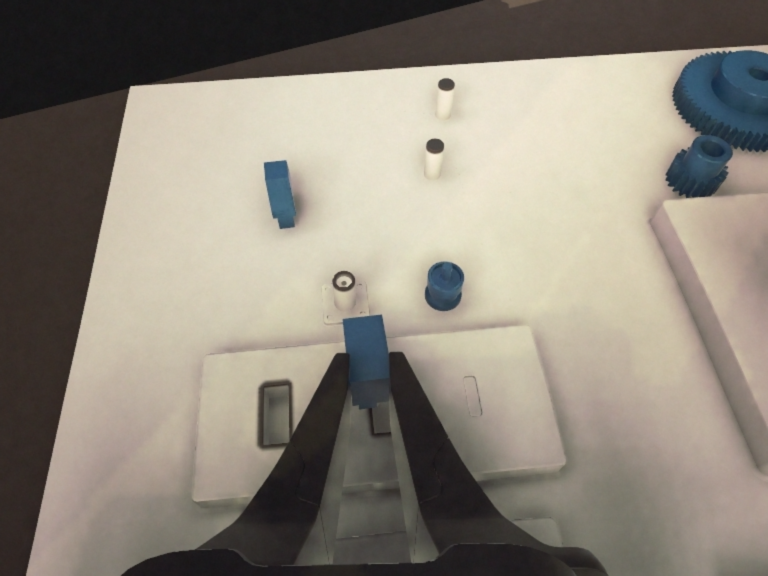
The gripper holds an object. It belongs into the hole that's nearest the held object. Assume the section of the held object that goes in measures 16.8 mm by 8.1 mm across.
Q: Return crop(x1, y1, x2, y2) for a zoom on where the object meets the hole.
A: crop(300, 290, 440, 430)
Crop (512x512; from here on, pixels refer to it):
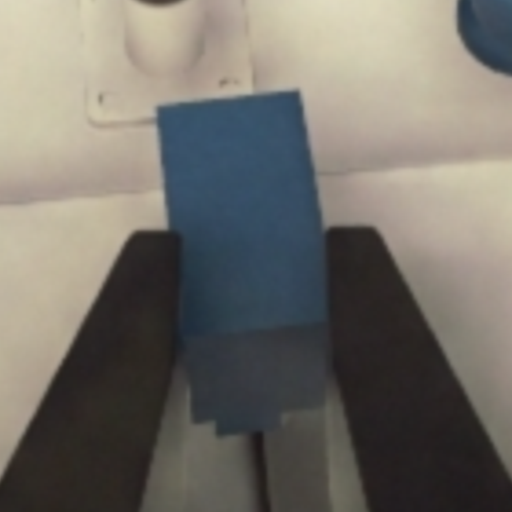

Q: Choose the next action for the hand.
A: Move the object 6.6 mm right and 4.9 mm toward the camera. Then push it straight in.

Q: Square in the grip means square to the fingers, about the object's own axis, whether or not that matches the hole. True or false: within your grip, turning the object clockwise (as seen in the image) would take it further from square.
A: False

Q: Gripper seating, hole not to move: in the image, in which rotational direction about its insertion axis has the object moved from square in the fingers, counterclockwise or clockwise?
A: Counterclockwise
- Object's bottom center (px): [248, 344]
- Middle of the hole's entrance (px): [322, 412]
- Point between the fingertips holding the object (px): [239, 269]
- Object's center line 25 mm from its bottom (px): [243, 216]
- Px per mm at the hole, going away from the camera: 10.5
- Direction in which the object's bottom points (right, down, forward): [-0.01, 0.55, 0.83]
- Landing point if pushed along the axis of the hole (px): [249, 363]
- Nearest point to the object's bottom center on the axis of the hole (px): [323, 394]
